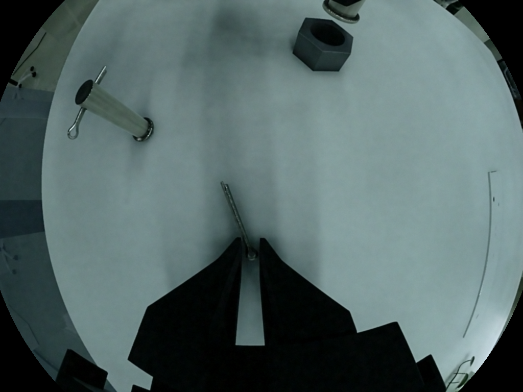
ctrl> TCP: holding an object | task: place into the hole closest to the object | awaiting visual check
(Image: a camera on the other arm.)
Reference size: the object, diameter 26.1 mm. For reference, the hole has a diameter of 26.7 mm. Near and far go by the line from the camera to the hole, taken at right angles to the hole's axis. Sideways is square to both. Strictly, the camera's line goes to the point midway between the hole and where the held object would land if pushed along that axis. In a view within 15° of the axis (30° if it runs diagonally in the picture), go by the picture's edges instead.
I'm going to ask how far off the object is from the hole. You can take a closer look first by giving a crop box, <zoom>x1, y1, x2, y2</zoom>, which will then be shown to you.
<zoom>290, 0, 390, 100</zoom>
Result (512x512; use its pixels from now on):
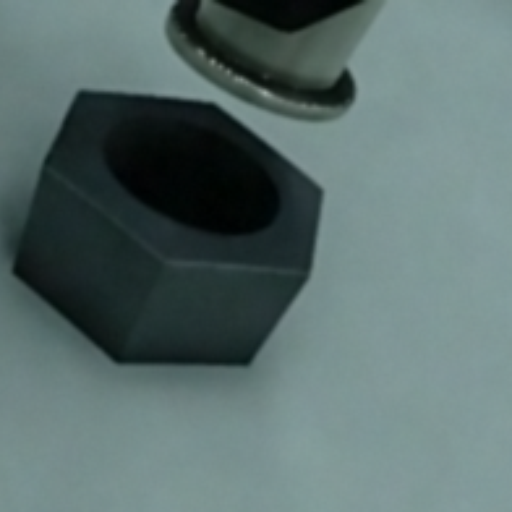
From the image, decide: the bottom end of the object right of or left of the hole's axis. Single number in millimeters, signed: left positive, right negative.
-1.4
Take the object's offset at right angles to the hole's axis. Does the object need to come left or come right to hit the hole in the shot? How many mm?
Left, 1.4 mm
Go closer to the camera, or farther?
Closer.
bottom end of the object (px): [257, 62]
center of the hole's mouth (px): [193, 172]
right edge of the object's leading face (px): [347, 110]
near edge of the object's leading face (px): [239, 102]
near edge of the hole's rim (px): [170, 218]
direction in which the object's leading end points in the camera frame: [-0.07, 0.00, 1.00]
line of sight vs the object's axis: 61.6 deg
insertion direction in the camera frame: [-0.04, 0.01, 1.00]
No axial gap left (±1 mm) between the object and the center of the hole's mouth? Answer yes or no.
no
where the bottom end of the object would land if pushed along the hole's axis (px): [209, 161]
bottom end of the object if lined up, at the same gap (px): [240, 71]
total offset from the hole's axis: 5.0 mm
